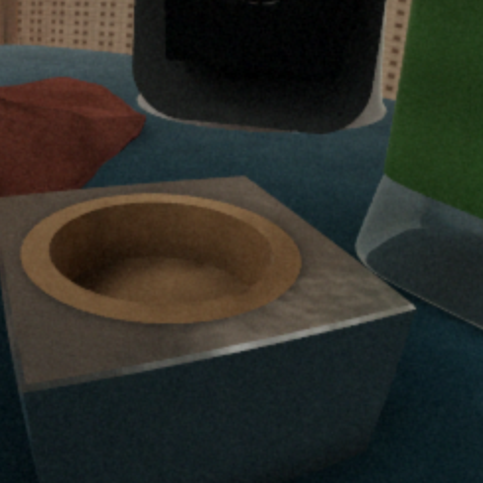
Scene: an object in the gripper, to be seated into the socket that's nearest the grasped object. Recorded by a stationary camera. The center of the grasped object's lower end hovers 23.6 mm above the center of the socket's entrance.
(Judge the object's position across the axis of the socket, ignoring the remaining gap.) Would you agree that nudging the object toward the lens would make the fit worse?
Yes
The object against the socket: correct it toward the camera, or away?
away
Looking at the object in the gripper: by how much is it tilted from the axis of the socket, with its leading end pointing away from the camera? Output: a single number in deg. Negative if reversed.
3
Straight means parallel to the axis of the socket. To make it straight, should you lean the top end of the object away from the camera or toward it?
away
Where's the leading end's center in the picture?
(262, 96)
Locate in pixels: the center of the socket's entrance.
(161, 244)
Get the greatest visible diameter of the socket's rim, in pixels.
224 px
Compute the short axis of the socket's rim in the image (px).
102 px
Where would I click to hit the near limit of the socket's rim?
(147, 305)
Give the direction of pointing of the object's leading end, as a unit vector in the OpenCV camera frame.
[0.00, 0.86, 0.50]
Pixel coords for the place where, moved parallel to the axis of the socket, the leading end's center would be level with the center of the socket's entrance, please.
(244, 255)
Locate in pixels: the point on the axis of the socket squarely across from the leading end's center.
(170, 87)
